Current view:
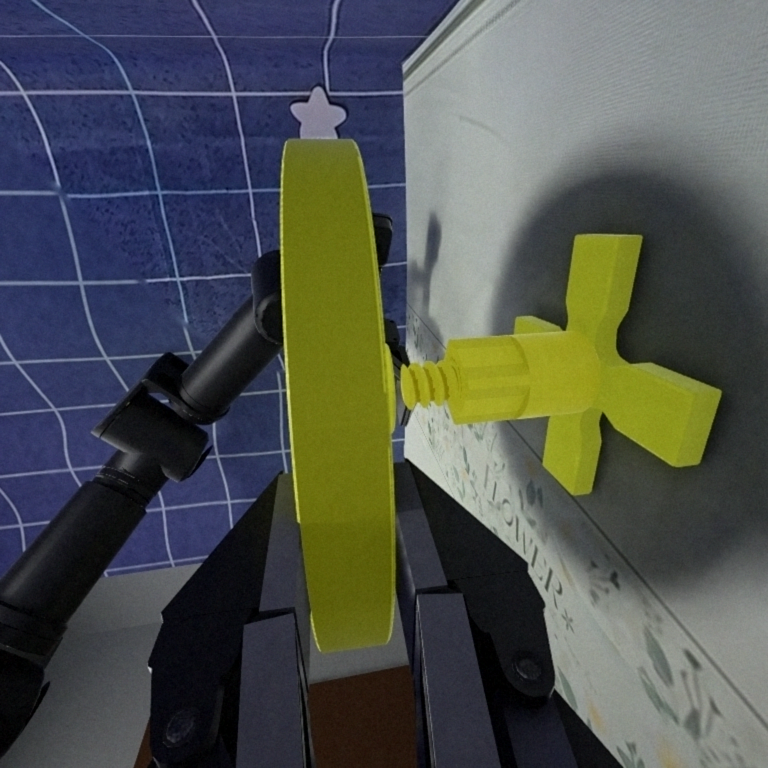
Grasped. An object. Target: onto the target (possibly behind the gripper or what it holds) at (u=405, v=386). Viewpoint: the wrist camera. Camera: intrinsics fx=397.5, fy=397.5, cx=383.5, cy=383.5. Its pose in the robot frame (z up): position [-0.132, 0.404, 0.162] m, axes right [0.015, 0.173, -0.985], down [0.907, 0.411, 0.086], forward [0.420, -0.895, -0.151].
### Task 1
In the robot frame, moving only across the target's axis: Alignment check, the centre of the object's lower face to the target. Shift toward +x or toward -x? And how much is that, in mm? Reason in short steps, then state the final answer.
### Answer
Move toward the bottom of the picture ≈ -0.2 mm, along [0.90, 0.44, 0.00]
Move away from the viewer ≈ 3.0 mm, along [0.44, -0.90, 0.00]
x: -0.2 × 0.9 + 3.0 × 0.44 = 1.1 mm
=> +x, 1.1 mm
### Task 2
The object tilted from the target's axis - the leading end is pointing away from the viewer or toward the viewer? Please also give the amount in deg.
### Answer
Toward, 2°
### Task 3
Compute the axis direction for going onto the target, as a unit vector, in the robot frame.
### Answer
[0.00, 0.00, -1.00]
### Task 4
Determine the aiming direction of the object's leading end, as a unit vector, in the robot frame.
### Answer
[0.01, 0.04, -1.00]
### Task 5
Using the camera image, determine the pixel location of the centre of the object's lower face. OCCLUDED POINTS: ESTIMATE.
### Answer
(388, 388)
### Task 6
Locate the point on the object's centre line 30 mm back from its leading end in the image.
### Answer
(322, 392)
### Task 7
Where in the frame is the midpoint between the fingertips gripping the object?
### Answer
(347, 510)
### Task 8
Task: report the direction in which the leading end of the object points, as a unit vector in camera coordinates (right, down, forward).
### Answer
[0.99, -0.07, 0.12]
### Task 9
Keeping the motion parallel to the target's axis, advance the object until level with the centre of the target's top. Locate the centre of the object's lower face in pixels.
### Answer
(406, 386)
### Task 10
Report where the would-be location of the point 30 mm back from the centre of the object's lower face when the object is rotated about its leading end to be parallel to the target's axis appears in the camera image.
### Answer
(322, 394)
